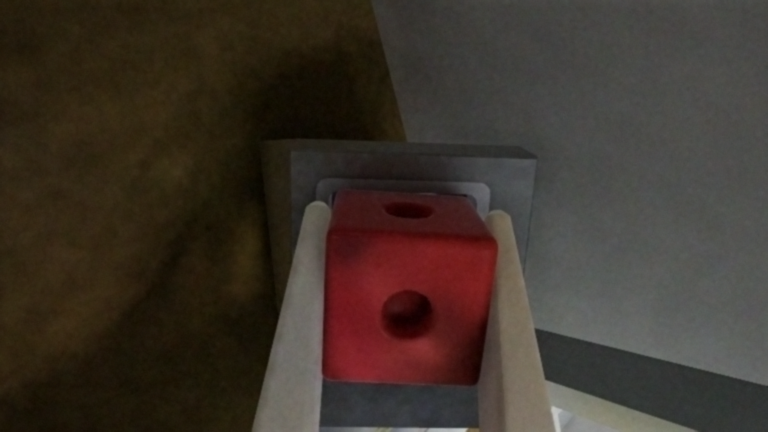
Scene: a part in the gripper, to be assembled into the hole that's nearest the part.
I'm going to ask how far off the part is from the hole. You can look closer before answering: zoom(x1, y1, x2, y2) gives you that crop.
zoom(280, 130, 570, 420)
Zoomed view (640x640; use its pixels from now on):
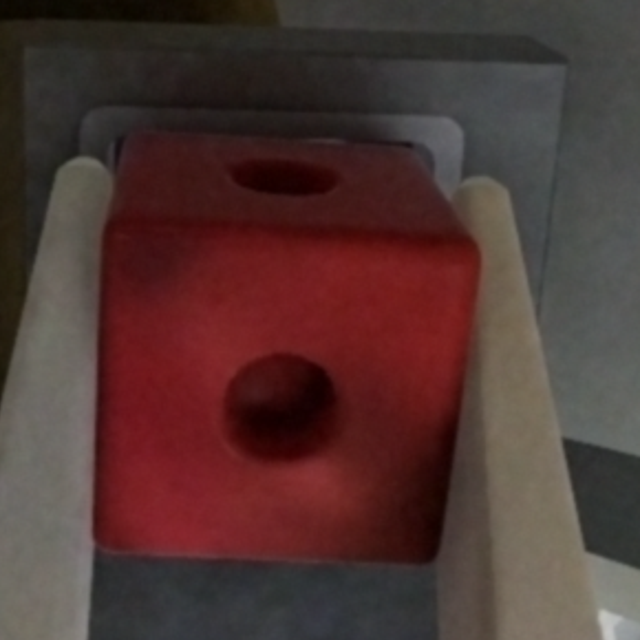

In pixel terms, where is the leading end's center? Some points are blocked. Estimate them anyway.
(260, 271)

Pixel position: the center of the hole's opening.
(265, 292)

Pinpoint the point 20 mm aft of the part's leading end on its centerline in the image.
(271, 342)

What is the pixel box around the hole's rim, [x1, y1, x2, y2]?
[104, 133, 437, 438]

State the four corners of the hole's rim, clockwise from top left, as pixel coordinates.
(107, 133), (437, 142), (409, 438), (104, 432)

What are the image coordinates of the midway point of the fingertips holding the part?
(277, 198)

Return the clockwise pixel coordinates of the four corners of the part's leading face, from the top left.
(125, 126), (417, 144), (385, 405), (113, 391)

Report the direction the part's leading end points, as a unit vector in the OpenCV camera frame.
[-0.03, -0.30, 0.95]

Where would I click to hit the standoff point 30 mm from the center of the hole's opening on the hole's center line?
(285, 406)

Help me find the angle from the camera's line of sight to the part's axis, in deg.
22

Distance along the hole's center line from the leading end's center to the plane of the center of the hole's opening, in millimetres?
1.0 mm

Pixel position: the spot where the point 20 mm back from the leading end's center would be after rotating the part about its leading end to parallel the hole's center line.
(272, 339)

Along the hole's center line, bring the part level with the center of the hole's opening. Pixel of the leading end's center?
(260, 268)

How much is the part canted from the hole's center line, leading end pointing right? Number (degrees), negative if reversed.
1

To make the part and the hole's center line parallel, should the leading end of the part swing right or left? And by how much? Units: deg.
1° left

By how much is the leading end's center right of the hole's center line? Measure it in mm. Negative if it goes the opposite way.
-0.1

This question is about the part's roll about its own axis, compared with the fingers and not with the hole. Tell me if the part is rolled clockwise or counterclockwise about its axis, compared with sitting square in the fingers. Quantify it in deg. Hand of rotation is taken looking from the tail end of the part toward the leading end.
1° clockwise

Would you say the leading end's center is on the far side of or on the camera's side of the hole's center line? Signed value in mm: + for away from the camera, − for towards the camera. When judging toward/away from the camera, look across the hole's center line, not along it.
-3.2

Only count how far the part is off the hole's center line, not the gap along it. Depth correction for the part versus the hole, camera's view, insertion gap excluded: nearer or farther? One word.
farther

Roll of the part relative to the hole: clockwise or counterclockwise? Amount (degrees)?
2° clockwise

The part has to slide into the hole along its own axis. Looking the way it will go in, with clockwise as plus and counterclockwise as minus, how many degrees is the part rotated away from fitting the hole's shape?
+2°
